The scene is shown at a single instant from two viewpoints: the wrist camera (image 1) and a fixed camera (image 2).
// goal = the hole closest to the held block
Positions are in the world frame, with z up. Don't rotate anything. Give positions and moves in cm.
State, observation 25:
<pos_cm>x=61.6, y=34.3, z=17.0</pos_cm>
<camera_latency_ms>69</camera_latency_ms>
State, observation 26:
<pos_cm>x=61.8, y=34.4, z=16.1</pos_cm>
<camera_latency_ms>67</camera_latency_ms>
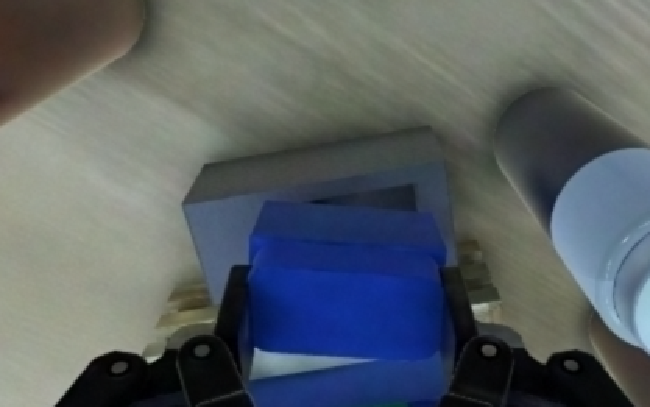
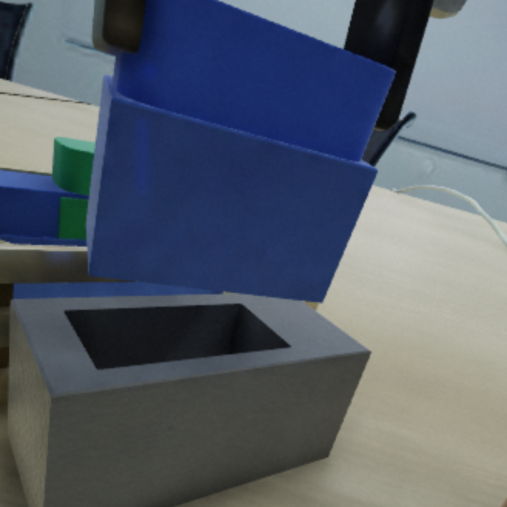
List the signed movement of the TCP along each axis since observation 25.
x=0.2, y=0.1, z=-0.9
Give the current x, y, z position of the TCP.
x=61.8, y=34.4, z=16.1
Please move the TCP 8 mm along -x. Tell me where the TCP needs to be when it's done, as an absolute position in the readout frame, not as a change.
x=61.0, y=34.4, z=16.1
